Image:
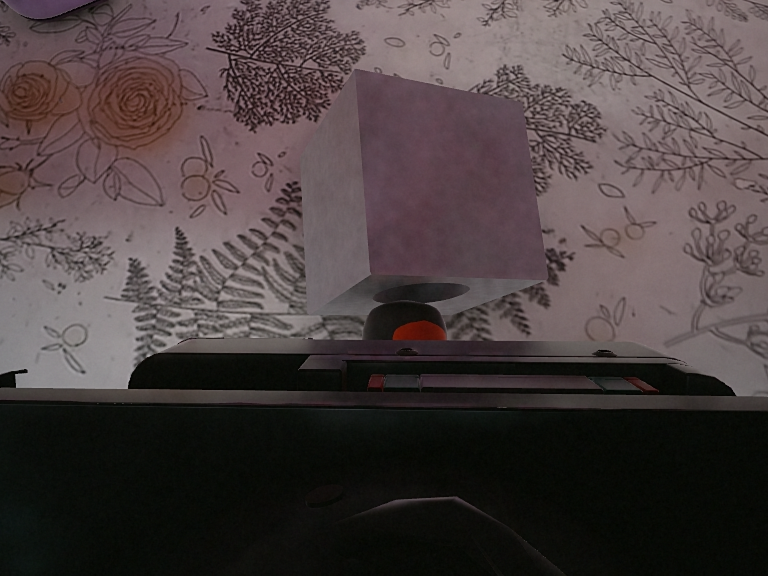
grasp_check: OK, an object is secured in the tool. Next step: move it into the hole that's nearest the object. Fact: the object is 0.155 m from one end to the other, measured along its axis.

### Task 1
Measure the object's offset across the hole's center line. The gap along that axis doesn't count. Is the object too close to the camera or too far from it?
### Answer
Too close

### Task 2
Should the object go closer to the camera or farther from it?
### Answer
Farther

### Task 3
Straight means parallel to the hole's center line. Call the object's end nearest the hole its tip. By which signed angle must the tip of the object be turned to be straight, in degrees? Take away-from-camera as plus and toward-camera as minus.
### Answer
-2°

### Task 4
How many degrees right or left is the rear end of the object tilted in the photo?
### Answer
4° left.

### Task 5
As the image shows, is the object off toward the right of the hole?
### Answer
No

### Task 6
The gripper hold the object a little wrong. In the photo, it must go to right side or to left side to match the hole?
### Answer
Right side
